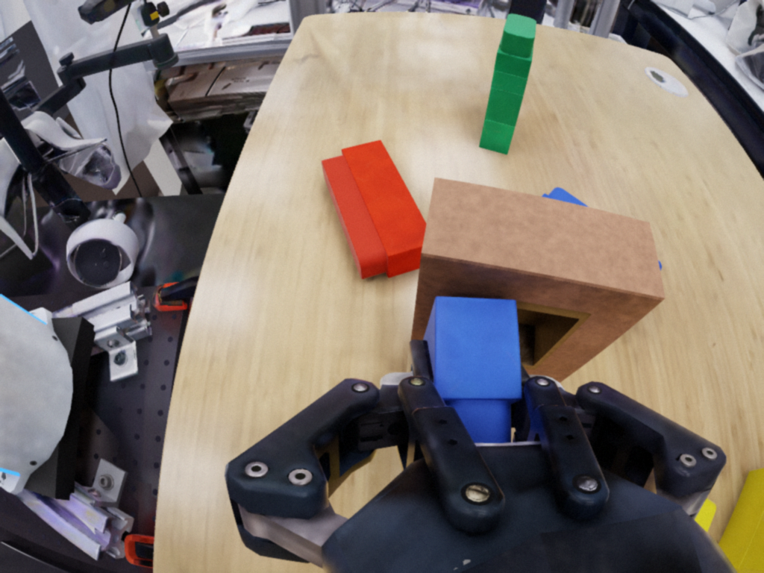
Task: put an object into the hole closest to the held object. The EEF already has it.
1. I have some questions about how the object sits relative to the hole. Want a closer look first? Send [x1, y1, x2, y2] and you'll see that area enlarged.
[280, 110, 640, 470]
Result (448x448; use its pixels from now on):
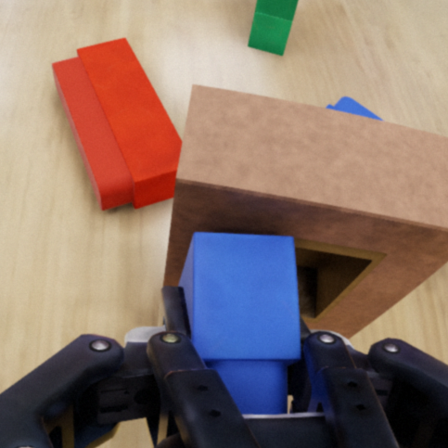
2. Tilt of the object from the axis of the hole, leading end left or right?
Left
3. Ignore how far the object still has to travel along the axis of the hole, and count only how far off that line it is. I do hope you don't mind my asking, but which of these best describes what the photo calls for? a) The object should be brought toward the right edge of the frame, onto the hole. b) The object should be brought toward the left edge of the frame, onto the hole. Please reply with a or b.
a
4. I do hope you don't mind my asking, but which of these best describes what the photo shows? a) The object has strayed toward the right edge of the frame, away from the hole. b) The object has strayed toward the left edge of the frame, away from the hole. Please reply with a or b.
b
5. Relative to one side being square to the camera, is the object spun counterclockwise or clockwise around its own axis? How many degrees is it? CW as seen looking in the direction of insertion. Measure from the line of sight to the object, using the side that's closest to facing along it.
10.9 degrees clockwise
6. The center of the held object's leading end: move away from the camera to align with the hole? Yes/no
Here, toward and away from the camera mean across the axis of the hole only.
Yes
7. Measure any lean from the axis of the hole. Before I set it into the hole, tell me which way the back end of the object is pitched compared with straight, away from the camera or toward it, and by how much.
Away from the camera by 5.5°
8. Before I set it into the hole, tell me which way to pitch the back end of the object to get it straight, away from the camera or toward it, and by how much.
Toward the camera by 5.5°
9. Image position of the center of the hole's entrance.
(303, 288)
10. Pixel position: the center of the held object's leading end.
(226, 269)
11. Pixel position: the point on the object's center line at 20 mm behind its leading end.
(227, 323)
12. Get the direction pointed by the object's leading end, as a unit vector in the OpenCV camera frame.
[0.06, -0.90, 0.43]
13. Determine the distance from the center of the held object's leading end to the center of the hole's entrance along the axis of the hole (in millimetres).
4.6
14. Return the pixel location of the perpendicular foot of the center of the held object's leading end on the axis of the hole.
(302, 298)
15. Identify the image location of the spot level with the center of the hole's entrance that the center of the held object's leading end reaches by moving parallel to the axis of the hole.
(227, 257)
